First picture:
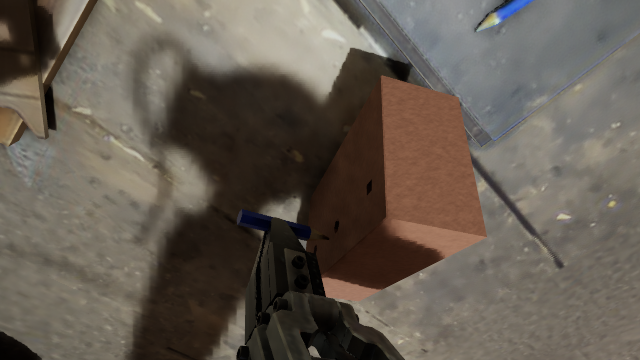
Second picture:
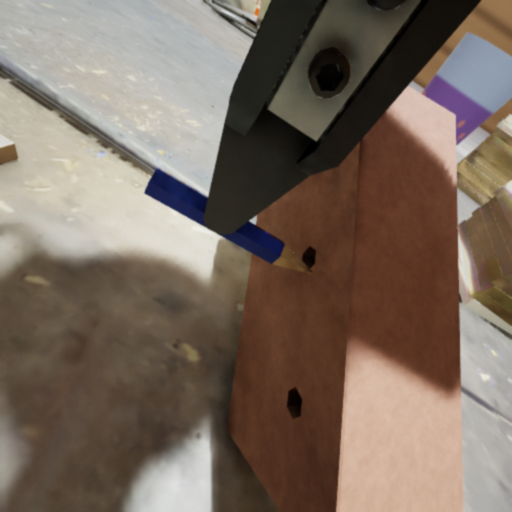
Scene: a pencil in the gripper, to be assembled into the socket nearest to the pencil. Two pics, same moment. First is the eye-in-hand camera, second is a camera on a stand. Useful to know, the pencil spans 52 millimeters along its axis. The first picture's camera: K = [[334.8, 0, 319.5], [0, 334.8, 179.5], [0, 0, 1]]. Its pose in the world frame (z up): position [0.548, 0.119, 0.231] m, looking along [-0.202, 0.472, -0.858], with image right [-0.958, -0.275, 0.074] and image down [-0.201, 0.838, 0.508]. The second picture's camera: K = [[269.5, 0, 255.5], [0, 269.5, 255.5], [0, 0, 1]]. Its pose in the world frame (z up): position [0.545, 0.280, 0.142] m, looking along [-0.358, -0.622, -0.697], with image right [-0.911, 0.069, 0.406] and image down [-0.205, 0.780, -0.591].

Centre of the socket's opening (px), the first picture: (336, 225)
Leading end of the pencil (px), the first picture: (328, 238)
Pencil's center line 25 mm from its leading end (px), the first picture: (288, 229)
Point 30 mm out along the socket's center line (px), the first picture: (283, 216)
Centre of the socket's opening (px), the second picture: (308, 258)
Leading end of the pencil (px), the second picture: (311, 272)
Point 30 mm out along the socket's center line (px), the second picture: (224, 238)
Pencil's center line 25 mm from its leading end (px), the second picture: (243, 233)
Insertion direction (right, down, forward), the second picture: [0.91, 0.20, 0.36]
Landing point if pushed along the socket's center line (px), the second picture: (317, 273)
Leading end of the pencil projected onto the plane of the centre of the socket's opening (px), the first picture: (333, 239)
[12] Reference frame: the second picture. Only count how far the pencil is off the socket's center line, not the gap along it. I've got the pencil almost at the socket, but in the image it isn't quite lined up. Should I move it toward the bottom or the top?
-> top
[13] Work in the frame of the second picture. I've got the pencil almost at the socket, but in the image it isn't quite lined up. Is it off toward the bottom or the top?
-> bottom
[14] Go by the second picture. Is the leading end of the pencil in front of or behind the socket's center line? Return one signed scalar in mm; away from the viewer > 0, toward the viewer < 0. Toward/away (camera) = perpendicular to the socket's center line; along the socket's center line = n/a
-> -7.3
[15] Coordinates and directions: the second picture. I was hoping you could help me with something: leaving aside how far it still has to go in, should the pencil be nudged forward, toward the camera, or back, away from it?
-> back
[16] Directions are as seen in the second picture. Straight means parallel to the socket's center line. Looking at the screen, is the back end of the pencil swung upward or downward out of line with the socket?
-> upward
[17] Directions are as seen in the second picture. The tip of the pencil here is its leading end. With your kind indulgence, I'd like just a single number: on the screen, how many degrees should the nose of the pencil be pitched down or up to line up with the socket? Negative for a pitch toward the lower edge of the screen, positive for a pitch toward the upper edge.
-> +15°
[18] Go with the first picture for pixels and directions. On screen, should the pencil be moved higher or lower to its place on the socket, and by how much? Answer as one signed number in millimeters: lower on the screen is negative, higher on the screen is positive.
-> +7.9 mm
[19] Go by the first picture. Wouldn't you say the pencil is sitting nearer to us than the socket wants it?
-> No
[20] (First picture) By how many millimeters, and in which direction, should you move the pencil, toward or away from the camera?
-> 2.7 mm toward the camera
